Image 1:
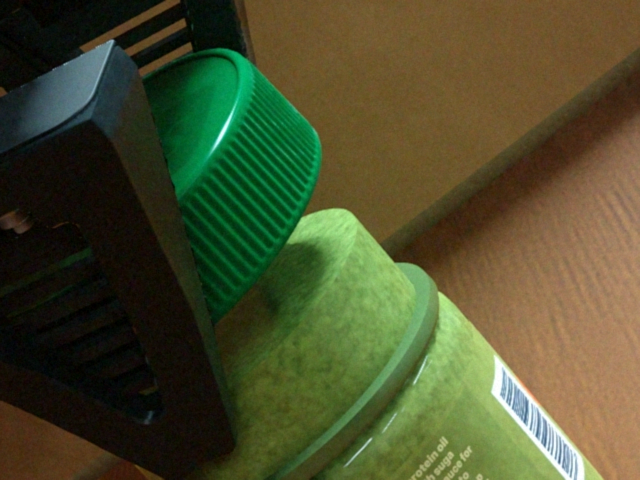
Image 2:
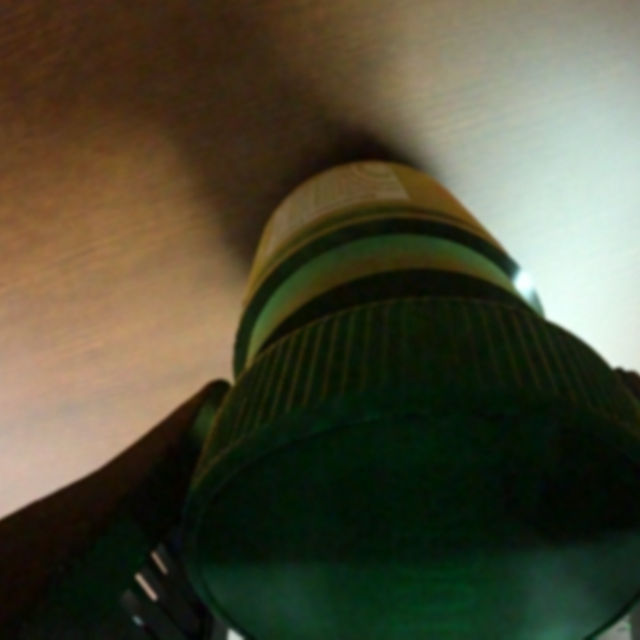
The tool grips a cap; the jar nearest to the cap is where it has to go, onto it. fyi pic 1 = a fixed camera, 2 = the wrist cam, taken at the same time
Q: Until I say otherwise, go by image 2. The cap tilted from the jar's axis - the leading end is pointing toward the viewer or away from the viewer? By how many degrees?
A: 0°

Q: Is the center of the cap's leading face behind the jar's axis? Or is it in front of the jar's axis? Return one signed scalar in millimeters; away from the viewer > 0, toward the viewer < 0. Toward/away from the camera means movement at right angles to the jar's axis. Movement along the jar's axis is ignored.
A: 1

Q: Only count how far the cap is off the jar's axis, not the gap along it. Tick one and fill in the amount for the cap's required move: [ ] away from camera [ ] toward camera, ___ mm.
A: Toward camera, 1 mm
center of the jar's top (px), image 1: (227, 320)
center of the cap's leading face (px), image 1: (175, 256)
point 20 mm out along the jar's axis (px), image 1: (155, 240)
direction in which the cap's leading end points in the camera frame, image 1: [0.62, 0.66, 0.42]
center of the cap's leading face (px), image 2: (427, 488)
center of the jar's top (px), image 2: (410, 426)
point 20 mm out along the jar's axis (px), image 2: (431, 505)
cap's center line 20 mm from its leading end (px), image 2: (434, 593)
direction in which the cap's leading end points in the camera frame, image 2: [-0.03, -0.32, 0.95]
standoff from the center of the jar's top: 15 mm
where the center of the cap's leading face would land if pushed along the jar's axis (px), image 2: (411, 429)
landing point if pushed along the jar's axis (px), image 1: (230, 317)
